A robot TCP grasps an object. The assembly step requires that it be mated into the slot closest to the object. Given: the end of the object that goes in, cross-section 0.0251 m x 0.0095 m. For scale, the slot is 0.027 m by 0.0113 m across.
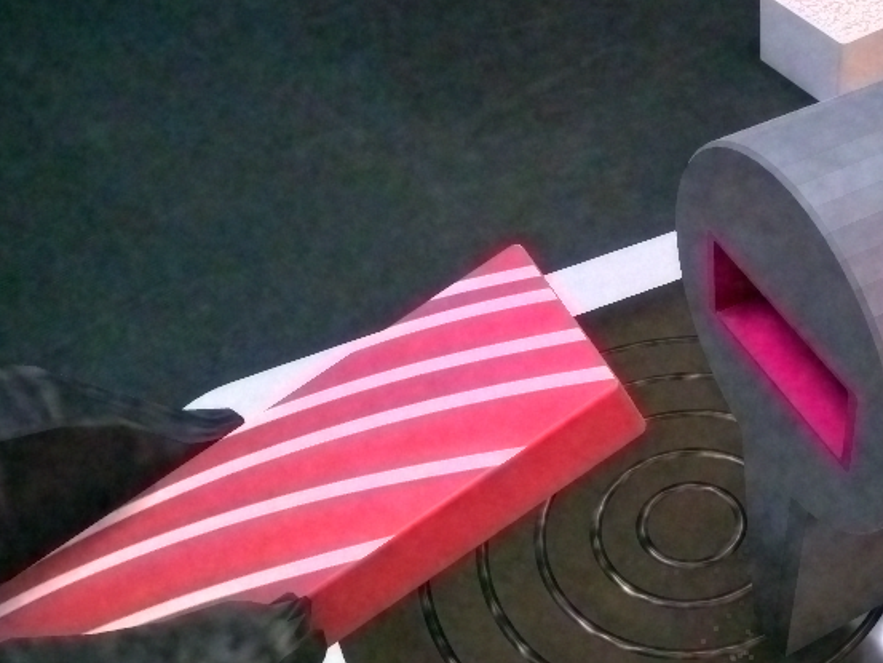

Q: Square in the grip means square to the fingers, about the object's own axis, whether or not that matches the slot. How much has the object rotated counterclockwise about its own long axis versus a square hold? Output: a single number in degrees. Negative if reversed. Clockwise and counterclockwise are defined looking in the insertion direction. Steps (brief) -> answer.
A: Across its leading end, its midline runs from [534, 264] to [640, 405]
Square in the fingers, that would run from [536, 268] to [638, 401]
So it's rolled about 3° clockwise
Final answer: -3
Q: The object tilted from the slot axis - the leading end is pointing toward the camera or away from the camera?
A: toward
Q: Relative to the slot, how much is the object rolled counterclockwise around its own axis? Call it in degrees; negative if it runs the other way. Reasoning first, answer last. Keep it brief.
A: Across its leading end, its midline runs from [534, 264] to [640, 405]
Matched to the slot, that would run from [534, 265] to [640, 404]
So it's rolled about 1° clockwise
Final answer: -1
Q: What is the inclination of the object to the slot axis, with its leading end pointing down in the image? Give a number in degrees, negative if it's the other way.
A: -11
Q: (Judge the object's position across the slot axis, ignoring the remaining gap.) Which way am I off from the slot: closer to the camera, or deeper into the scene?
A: Deeper into the scene.
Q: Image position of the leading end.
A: [584, 331]
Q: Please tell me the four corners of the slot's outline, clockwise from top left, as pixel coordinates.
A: [713, 239], [848, 391], [841, 461], [715, 311]
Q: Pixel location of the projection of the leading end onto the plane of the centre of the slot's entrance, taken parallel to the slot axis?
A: [721, 275]
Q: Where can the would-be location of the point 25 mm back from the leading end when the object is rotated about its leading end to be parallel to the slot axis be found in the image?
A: [366, 421]
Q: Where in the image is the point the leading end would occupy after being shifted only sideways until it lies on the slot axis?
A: [637, 410]
